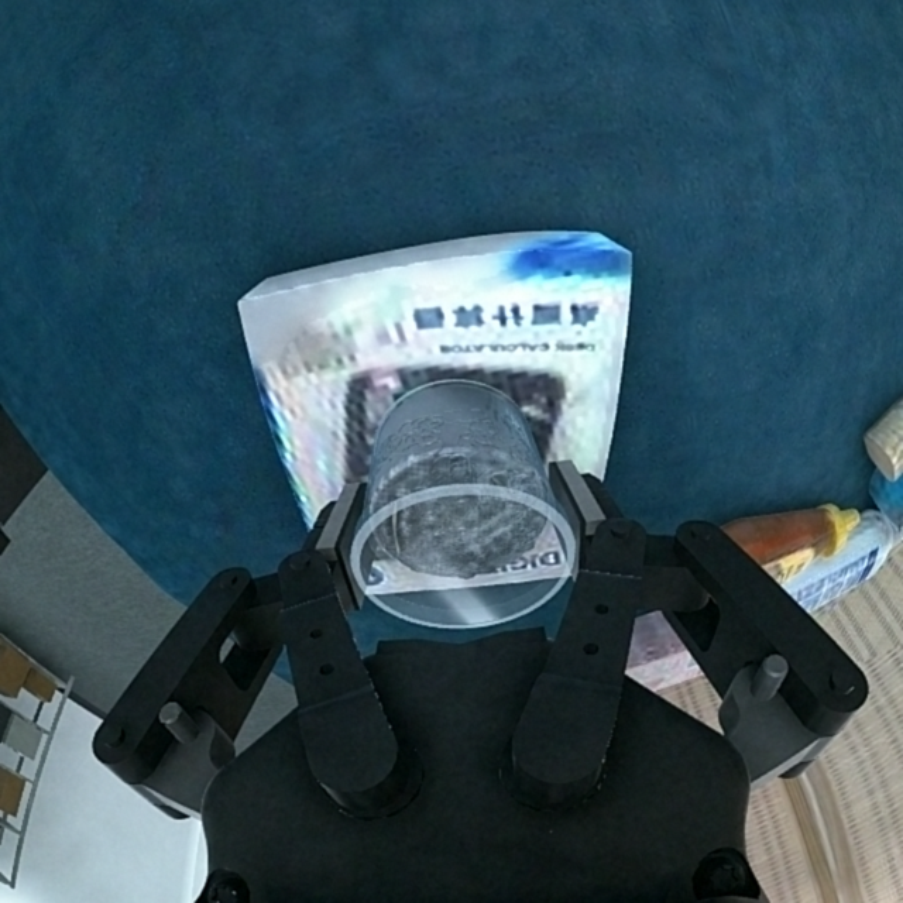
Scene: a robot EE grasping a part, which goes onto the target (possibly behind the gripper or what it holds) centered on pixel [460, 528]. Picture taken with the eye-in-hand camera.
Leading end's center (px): x=462, y=551
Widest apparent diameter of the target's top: 195 px
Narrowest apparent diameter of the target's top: 138 px
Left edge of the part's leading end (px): x=356, y=557
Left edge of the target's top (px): x=363, y=535
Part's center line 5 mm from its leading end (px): x=463, y=565
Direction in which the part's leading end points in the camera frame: [-0.03, -0.59, 0.80]
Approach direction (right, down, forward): [-0.05, -0.58, 0.81]
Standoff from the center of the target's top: 0.0114 m
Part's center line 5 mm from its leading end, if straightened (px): x=464, y=565
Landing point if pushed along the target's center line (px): x=460, y=522

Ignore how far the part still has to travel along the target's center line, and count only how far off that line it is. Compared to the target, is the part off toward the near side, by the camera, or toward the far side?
Toward the near side, 2.4 mm.

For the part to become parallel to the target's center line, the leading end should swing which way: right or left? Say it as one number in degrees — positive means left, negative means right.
+1
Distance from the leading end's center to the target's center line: 0.0024 m
